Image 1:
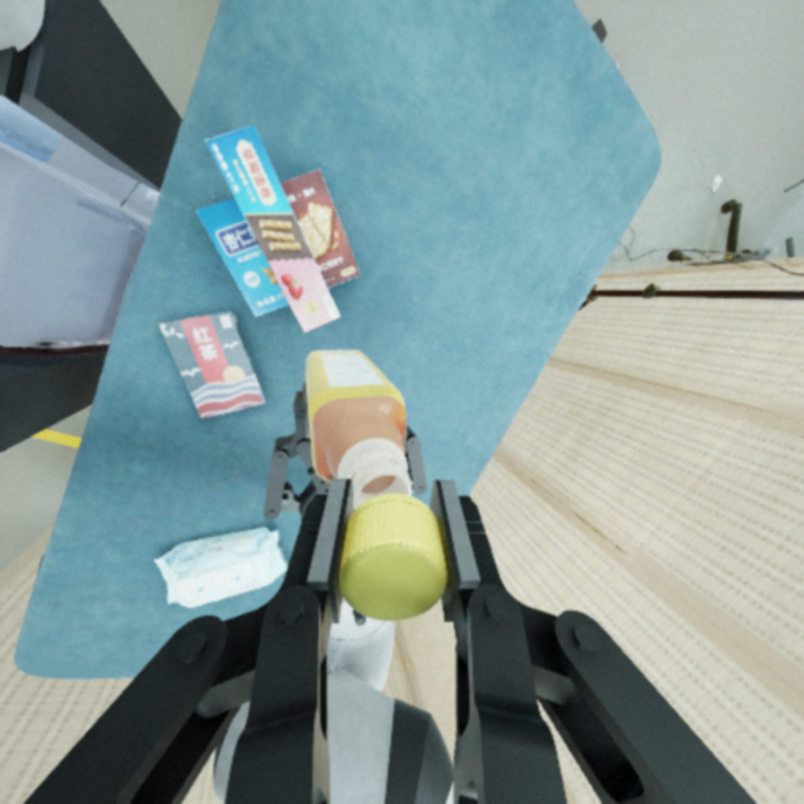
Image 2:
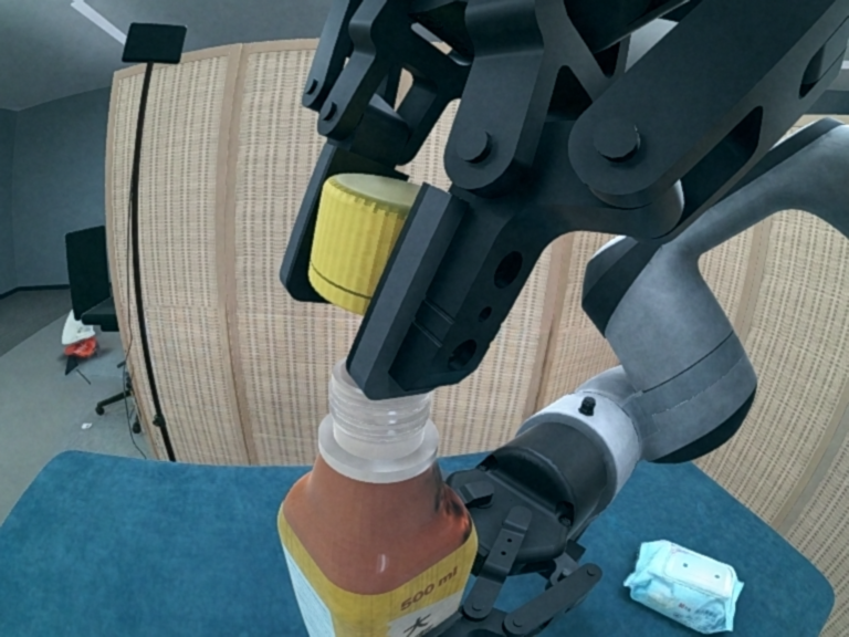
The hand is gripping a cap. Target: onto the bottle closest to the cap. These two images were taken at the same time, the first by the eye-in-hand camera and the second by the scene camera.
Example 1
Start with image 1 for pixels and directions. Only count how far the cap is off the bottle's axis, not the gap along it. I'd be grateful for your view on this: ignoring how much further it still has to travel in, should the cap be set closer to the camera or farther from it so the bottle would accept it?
farther
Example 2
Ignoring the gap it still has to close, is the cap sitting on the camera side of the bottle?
Yes
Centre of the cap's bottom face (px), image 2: (378, 285)
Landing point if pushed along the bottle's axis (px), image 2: (373, 380)
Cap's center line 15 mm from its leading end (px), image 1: (393, 567)
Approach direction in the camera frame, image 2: [-0.09, 0.95, 0.30]
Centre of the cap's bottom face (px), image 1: (392, 529)
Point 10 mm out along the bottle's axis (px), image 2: (383, 334)
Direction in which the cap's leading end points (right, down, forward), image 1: [-0.04, -0.33, 0.94]
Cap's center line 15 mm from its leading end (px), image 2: (394, 220)
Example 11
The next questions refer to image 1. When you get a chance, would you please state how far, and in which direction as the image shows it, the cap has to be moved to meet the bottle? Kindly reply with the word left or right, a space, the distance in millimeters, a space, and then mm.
right 1.3 mm
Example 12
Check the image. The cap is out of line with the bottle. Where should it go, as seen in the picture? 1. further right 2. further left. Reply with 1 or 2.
1
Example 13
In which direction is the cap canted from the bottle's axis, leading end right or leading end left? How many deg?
14° right
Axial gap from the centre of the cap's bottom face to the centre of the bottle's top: 2.33 cm
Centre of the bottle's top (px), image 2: (381, 371)
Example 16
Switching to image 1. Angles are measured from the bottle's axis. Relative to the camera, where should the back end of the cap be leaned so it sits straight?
Away from the camera
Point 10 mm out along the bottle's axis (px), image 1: (390, 513)
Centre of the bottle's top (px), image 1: (383, 497)
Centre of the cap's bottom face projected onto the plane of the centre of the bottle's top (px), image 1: (377, 489)
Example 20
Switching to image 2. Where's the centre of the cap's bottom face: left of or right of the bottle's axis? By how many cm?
0.19 cm left
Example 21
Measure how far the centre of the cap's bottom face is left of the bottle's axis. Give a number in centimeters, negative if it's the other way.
0.19
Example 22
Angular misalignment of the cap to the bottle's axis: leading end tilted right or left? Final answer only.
Left
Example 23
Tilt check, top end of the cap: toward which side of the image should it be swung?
Left
